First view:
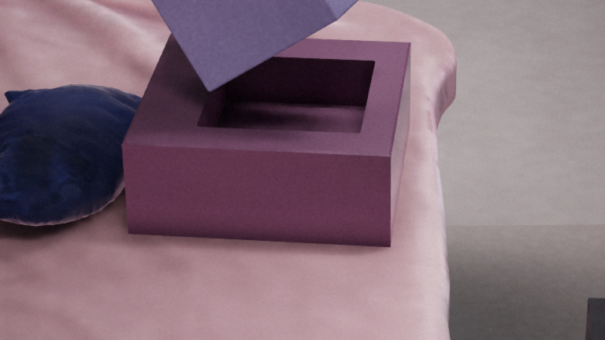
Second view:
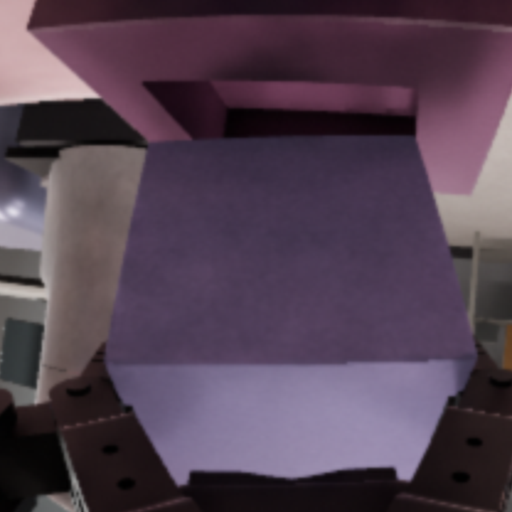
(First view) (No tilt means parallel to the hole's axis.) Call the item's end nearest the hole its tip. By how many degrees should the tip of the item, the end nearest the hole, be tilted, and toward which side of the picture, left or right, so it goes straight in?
30° to the left
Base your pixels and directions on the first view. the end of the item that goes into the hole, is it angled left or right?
right
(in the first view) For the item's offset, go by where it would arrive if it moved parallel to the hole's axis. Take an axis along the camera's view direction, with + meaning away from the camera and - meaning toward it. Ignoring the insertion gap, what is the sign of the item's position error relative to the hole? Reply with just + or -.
-
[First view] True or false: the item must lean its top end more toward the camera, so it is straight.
True
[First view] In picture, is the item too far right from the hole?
Yes
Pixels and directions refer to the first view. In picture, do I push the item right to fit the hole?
No
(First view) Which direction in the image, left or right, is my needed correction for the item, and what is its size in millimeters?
Left, 4.5 mm
